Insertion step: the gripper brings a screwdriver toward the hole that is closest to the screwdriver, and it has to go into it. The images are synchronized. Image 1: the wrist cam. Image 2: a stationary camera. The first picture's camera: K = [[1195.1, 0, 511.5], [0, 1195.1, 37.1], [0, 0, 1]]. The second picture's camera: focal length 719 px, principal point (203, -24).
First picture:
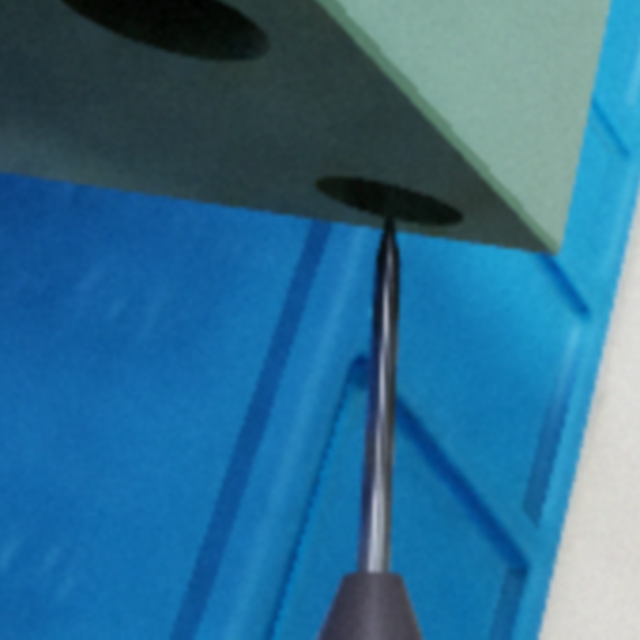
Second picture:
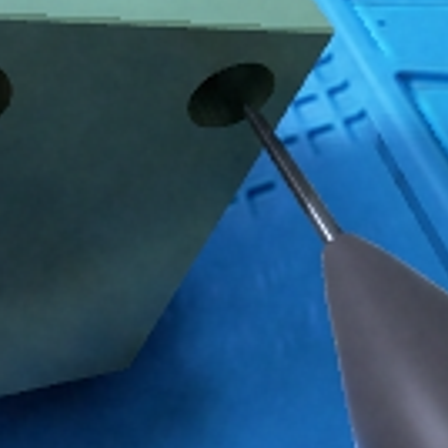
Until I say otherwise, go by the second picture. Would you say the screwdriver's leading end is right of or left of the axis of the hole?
right
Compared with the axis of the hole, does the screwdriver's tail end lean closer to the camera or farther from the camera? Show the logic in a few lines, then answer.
If it were straight, the screwdriver would be seen about 56° from end-on
It's seen about 38° from end-on
Its tail end leans 56 - 38 = 18° closer to the camera, so its leading end points farther from the camera
So: closer
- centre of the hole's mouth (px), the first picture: (388, 202)
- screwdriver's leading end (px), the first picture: (389, 218)
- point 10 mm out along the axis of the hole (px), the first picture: (351, 346)
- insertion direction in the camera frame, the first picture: [0.21, -0.91, 0.37]
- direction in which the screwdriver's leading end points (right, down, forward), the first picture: [-0.02, -0.81, 0.58]
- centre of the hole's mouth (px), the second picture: (232, 96)
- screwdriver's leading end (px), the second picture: (245, 103)
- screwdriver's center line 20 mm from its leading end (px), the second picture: (323, 221)
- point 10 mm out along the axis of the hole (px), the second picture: (269, 169)
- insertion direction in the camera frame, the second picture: [-0.35, -0.62, 0.70]
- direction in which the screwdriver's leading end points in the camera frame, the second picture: [-0.29, -0.36, 0.89]
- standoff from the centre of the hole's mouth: 0.7 mm
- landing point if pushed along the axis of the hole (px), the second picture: (243, 98)
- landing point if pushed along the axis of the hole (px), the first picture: (392, 208)
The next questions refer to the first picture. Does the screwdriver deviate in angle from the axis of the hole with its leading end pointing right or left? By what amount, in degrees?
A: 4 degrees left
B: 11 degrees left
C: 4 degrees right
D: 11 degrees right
B
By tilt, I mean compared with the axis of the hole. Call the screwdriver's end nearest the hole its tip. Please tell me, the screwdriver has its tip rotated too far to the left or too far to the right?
Too far to the left.
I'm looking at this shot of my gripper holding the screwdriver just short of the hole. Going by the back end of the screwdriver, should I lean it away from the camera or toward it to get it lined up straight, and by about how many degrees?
Away from the camera, 16°
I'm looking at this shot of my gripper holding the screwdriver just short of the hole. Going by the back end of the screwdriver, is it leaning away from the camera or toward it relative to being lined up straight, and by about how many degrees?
Toward the camera, 16°
